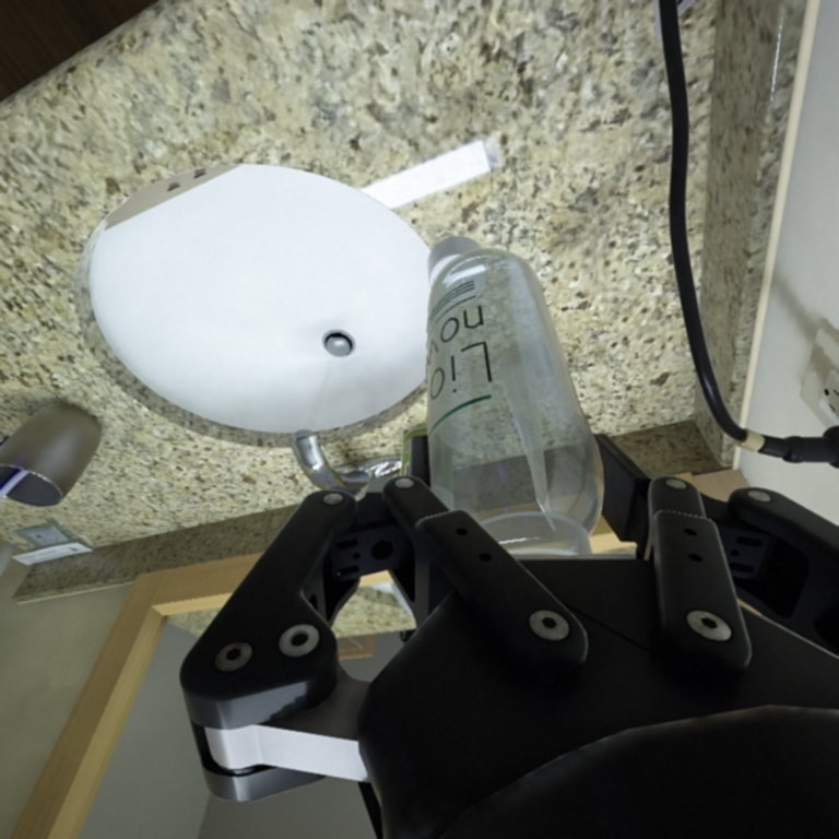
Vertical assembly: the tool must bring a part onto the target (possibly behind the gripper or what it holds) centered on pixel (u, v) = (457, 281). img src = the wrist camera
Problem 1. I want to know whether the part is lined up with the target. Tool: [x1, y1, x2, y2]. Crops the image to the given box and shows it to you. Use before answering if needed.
[230, 90, 640, 500]
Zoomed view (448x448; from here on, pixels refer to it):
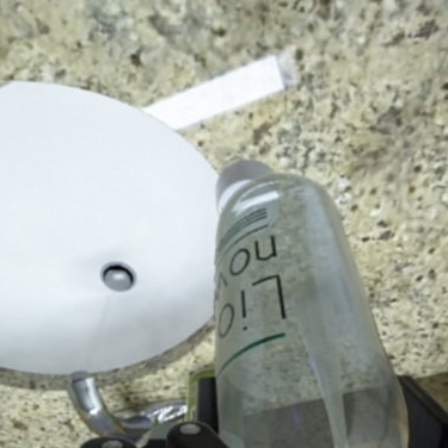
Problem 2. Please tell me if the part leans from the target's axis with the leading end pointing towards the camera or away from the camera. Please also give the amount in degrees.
4 degrees towards
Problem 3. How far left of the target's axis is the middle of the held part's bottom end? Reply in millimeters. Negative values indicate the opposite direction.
-12.7
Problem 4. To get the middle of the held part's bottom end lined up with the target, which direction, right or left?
Left
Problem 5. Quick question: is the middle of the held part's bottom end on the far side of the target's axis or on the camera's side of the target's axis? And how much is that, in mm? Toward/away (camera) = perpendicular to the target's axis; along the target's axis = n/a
9.7 mm to the camera's side
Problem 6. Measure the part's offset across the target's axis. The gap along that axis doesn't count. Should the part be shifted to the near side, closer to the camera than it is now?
No
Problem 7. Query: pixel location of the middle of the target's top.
[248, 208]
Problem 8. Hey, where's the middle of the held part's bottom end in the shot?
[276, 226]
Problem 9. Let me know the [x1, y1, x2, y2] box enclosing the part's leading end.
[218, 171, 336, 272]
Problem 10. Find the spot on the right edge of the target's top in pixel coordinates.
[280, 204]
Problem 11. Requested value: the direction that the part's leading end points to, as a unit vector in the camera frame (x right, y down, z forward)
[0.00, -0.76, 0.65]
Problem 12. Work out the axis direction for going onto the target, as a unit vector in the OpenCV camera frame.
[0.03, -0.71, 0.70]
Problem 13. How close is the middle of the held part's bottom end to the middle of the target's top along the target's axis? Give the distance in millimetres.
37.5 mm
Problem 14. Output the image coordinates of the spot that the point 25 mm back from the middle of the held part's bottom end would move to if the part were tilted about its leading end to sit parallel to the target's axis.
[280, 256]
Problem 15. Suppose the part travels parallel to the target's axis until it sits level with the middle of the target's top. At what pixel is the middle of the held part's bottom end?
[271, 188]
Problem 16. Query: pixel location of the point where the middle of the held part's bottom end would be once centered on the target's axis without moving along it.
[251, 247]
